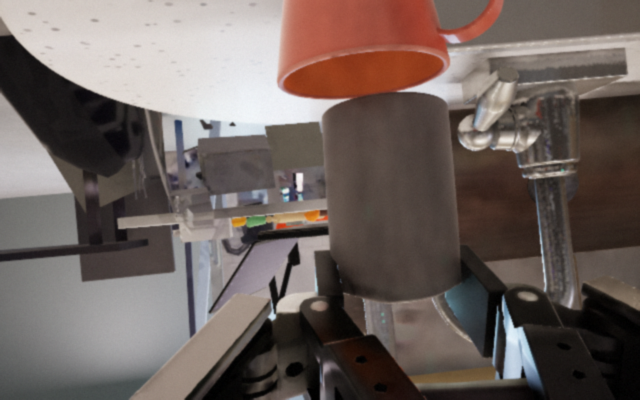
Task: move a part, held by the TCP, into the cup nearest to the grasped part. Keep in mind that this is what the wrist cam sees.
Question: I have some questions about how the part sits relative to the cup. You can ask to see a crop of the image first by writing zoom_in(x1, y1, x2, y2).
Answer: zoom_in(110, 0, 500, 390)
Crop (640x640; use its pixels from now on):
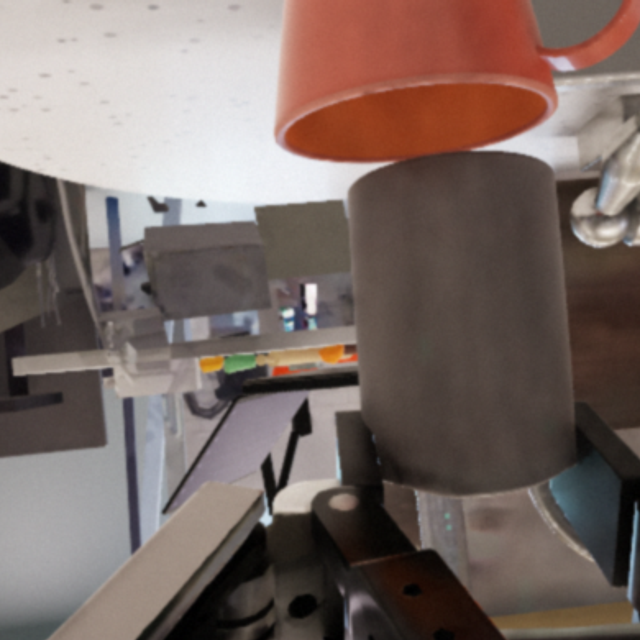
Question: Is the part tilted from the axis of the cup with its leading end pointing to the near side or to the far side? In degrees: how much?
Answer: far side, 6.1°
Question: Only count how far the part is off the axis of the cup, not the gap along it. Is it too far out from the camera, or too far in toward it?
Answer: Too far out from the camera, 3.2 mm.
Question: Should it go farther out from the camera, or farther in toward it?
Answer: Farther in toward the camera, 3.2 mm.
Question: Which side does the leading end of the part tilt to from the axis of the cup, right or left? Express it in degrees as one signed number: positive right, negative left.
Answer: 1.2
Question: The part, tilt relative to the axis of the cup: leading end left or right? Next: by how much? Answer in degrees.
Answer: right, 1.2°
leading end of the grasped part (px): [448, 185]
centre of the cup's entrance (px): [414, 128]
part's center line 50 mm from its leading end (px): [467, 423]
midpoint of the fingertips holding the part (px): [458, 438]
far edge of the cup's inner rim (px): [419, 158]
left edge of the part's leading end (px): [347, 195]
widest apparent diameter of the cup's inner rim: 262 px
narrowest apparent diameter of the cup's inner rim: 71 px
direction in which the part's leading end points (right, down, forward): [-0.06, -0.99, 0.13]
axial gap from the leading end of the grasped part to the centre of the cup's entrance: 12.0 mm
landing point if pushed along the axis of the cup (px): [443, 129]
